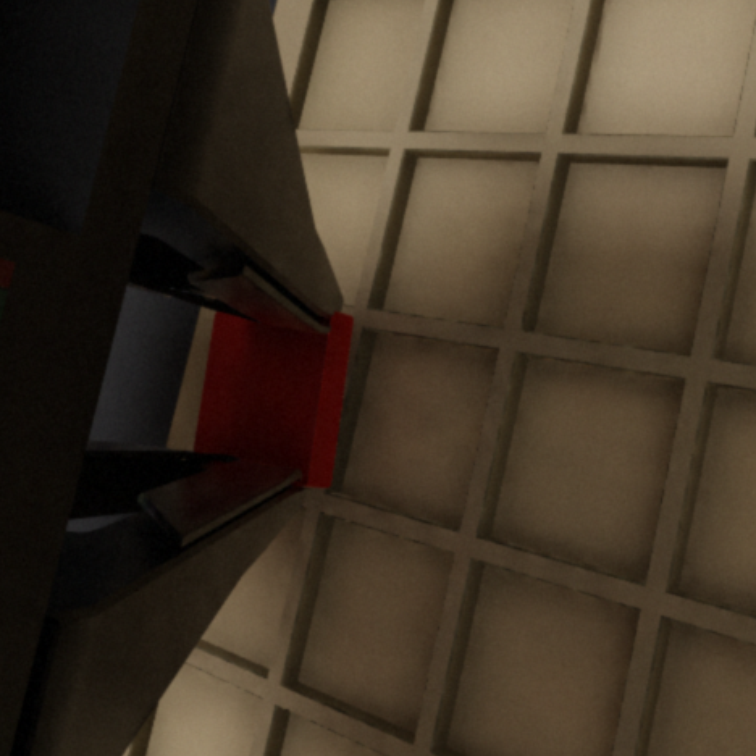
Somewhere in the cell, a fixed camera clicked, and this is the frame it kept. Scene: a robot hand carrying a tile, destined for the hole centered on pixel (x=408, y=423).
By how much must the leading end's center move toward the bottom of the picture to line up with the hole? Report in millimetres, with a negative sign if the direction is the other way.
0
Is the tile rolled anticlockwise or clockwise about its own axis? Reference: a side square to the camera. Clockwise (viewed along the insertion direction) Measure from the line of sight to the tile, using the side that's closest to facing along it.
anticlockwise
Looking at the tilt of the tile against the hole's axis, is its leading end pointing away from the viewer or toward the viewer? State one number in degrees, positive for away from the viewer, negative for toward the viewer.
-0.8
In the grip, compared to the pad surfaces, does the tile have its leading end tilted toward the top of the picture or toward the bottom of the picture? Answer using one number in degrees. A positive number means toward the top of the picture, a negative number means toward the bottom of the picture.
-0.1
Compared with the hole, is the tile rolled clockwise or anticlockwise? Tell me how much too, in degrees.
anticlockwise, 6.7°
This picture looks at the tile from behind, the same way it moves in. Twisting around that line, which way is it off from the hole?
Counterclockwise.
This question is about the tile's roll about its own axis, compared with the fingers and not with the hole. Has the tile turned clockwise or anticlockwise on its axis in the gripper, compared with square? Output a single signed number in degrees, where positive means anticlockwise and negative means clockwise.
6.9
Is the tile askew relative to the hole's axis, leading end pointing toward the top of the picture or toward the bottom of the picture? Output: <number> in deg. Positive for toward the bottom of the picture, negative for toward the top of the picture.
-0.6
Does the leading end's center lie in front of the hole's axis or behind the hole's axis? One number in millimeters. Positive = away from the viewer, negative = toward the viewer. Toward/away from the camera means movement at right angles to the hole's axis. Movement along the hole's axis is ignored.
17
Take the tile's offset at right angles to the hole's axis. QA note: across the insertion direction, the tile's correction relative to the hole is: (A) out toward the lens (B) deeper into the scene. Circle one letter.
A
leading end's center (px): (283, 397)
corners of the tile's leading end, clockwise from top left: (239, 316), (356, 315), (332, 489), (214, 474)
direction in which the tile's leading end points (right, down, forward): [0.51, 0.18, 0.84]
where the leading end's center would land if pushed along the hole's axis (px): (328, 406)
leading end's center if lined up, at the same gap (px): (365, 415)
